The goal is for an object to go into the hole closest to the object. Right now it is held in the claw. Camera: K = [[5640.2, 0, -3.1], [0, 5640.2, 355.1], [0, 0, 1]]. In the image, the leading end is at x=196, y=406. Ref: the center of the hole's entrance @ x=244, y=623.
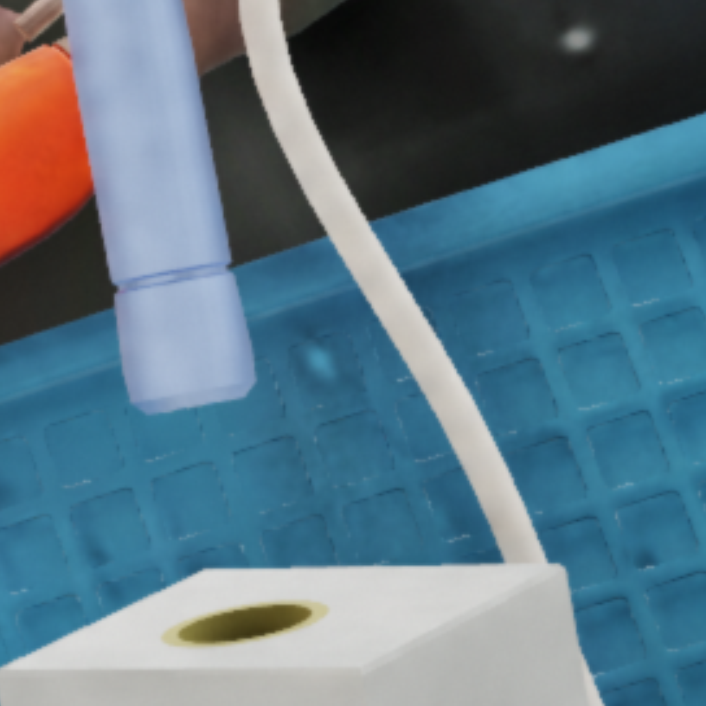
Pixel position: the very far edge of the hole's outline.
x=242, y=608
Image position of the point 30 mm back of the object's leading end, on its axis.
x=132, y=60
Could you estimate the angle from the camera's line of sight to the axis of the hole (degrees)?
77°
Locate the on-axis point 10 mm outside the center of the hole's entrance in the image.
x=224, y=511
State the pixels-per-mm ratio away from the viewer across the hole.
2.6
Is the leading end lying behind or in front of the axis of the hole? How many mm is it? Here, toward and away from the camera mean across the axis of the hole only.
In front, 3.3 mm
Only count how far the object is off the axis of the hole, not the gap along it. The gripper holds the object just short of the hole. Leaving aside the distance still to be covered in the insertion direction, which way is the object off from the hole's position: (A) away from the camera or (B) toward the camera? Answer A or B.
B
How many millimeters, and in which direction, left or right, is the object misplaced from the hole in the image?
0.8 mm, left
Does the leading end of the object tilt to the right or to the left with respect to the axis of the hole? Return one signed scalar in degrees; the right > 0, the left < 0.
0
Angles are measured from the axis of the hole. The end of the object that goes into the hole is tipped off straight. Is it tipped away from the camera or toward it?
toward
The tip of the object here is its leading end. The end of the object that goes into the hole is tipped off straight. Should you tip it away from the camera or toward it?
away
